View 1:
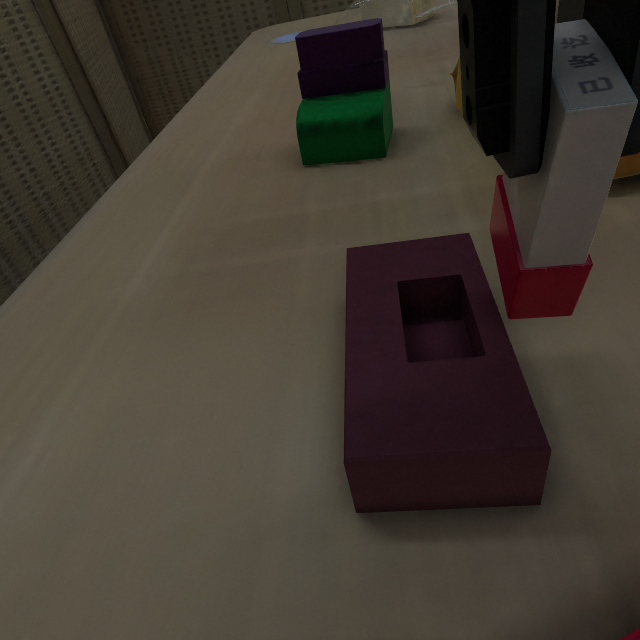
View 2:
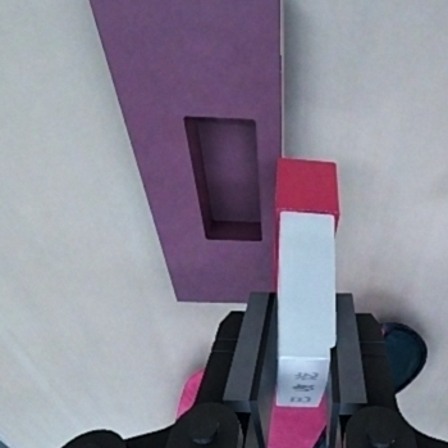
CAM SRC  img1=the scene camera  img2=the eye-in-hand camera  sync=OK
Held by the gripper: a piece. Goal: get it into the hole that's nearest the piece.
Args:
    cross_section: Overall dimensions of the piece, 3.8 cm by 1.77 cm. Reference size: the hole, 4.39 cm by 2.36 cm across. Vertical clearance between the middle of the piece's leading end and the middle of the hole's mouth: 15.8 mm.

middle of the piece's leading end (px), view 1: (527, 268)
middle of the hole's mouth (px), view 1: (436, 314)
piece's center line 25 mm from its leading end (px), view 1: (542, 207)
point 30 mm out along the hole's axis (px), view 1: (434, 238)
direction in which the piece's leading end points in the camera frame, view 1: [0.18, 0.56, 0.81]
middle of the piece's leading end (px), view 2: (302, 211)
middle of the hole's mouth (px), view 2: (227, 186)
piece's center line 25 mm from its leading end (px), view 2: (302, 267)
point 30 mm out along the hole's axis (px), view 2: (213, 224)
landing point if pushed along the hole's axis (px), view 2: (302, 192)
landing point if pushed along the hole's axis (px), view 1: (523, 307)
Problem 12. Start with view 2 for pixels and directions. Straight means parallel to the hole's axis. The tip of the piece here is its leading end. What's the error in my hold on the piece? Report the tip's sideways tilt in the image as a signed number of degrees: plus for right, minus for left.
-3°
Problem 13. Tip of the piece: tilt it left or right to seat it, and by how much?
Right by 3°
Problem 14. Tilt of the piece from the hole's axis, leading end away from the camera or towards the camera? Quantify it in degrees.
towards, 15°
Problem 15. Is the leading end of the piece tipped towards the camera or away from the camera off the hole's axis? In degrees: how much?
towards, 15°
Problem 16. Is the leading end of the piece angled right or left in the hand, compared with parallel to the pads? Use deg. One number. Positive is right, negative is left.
-2
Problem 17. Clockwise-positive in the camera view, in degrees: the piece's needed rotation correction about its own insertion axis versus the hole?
-3°
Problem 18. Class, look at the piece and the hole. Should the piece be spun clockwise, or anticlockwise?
anticlockwise
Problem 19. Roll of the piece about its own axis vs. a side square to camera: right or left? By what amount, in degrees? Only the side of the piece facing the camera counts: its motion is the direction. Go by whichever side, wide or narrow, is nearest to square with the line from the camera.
right, 5°
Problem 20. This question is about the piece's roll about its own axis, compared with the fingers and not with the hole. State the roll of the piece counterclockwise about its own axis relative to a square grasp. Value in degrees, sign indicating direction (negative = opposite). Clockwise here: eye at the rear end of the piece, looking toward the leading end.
-6
